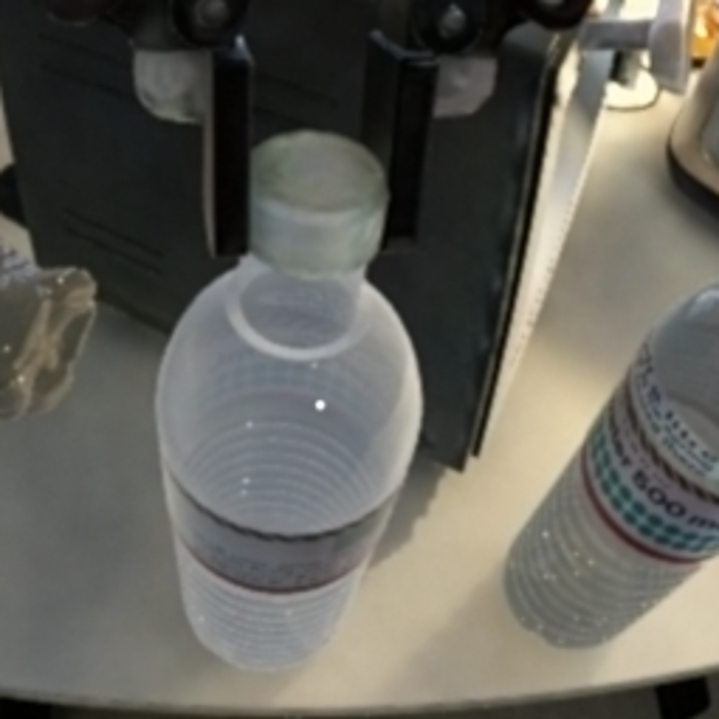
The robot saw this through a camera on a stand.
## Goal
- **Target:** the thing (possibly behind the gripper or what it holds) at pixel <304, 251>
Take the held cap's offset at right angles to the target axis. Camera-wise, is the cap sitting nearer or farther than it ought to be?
farther
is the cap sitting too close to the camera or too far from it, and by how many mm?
too far from the camera, 4 mm
